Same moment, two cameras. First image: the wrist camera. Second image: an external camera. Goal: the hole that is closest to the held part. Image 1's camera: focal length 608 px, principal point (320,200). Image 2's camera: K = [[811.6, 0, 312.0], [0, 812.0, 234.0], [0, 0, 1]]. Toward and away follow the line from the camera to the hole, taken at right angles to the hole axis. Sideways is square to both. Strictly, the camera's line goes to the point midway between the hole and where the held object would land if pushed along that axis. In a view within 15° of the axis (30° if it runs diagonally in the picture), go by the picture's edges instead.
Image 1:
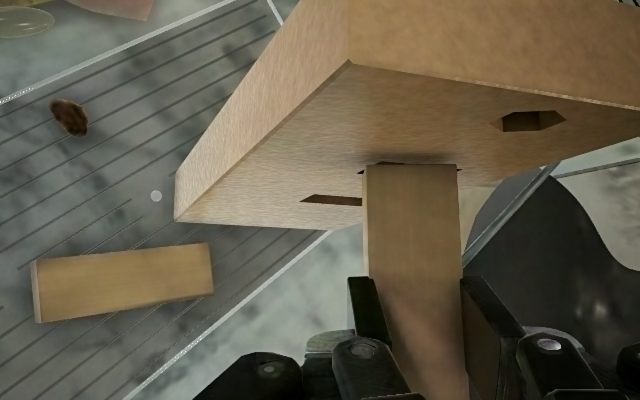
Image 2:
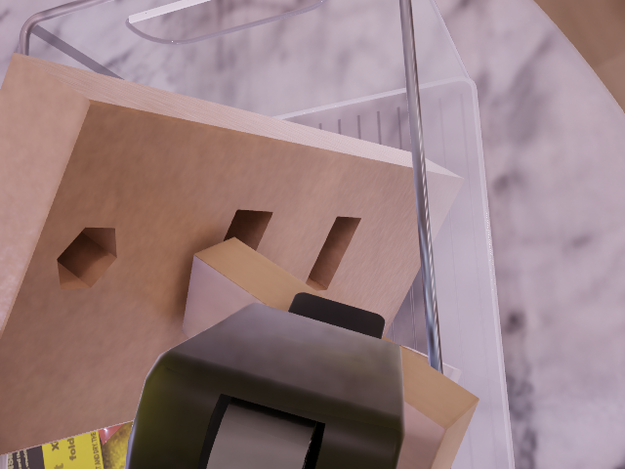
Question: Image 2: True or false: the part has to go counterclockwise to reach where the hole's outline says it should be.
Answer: False.
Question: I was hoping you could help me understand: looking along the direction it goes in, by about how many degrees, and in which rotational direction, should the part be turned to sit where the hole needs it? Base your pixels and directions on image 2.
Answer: 20.3° clockwise
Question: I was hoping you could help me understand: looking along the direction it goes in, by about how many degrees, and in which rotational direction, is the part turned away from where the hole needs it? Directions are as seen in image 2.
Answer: 20.3° counterclockwise
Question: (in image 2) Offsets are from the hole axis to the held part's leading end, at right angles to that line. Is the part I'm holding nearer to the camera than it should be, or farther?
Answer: It's nearer than it should be.
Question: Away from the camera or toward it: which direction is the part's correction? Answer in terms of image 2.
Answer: Away from the camera.
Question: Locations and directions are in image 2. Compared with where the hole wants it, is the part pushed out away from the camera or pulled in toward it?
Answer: Pulled in
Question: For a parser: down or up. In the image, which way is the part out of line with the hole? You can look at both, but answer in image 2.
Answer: down
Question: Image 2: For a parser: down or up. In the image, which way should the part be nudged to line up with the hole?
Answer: up
